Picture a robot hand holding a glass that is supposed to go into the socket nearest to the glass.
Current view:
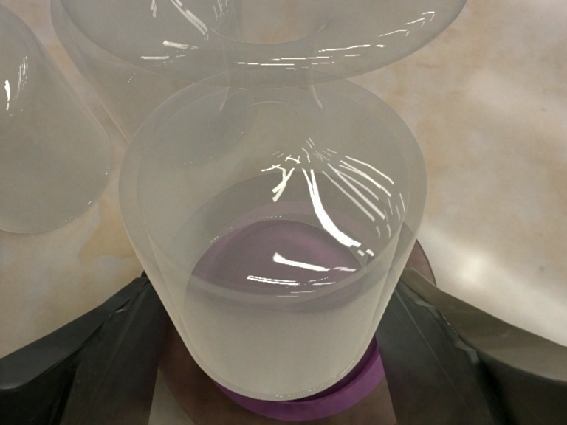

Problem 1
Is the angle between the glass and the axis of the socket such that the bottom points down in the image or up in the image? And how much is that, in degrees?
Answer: Down, 16 degrees
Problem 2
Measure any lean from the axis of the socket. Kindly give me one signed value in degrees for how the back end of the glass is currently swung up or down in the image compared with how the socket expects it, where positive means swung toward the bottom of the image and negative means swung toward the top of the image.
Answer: -16°
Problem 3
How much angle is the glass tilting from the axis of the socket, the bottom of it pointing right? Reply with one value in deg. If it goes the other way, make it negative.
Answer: 0
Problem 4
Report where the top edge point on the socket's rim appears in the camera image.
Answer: (295, 213)
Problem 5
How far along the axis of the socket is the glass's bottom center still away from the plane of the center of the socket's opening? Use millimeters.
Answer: Can't tell exactly from nearly end-on: roughly 4 to 21 mm. A look from the side would settle it.
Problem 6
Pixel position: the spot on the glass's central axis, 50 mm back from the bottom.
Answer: (275, 211)
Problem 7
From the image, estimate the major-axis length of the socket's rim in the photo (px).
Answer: 191 px
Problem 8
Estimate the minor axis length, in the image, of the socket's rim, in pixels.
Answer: 188 px
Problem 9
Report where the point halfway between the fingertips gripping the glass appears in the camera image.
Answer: (275, 251)
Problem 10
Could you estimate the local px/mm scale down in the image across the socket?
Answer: 2.7
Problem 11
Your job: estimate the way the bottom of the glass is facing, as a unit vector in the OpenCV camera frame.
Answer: [0.00, 0.59, 0.81]
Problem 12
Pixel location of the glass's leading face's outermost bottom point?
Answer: (276, 401)
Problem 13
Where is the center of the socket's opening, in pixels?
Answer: (295, 301)
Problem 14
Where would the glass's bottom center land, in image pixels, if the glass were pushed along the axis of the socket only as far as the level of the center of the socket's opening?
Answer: (278, 301)
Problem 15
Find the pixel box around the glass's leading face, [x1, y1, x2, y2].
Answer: [178, 216, 377, 400]
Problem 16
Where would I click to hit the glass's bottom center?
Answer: (277, 296)
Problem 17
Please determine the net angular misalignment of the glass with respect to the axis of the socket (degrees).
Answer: 16 degrees
